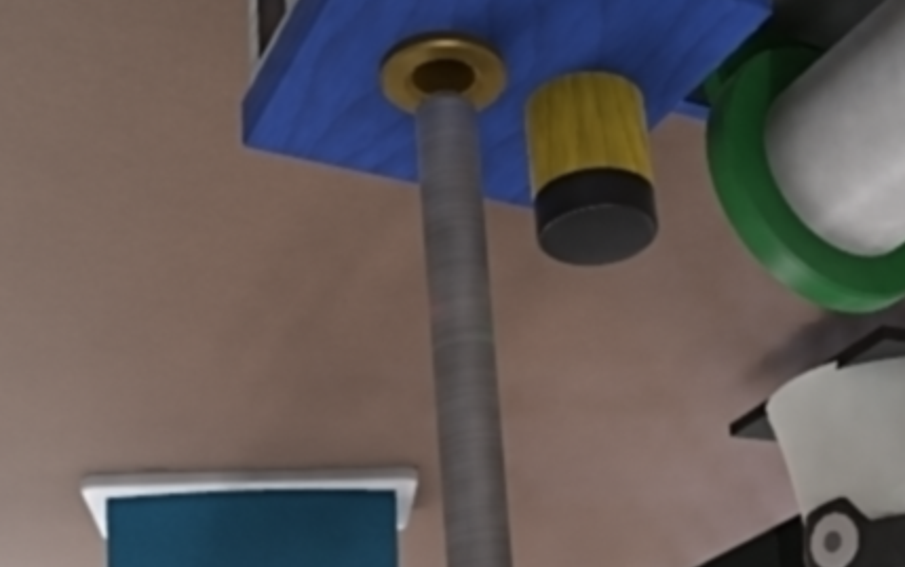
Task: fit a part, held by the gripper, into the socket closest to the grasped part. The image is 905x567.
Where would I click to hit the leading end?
[444, 98]
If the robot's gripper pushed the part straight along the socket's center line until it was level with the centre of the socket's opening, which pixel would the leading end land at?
[442, 69]
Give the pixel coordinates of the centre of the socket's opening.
[444, 83]
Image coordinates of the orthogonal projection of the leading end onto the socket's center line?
[446, 112]
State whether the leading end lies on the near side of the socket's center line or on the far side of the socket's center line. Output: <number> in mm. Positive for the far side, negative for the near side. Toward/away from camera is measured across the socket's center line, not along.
-3.1
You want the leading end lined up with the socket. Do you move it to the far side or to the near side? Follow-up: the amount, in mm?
far side, 3.1 mm
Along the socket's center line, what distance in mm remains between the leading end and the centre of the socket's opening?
4.5 mm
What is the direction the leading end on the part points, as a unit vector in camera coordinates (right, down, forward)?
[-0.09, -0.98, 0.18]
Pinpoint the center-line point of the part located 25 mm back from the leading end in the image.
[458, 280]
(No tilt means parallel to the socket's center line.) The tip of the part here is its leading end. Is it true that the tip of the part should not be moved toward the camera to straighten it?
Yes
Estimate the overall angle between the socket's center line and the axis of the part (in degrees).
8 degrees
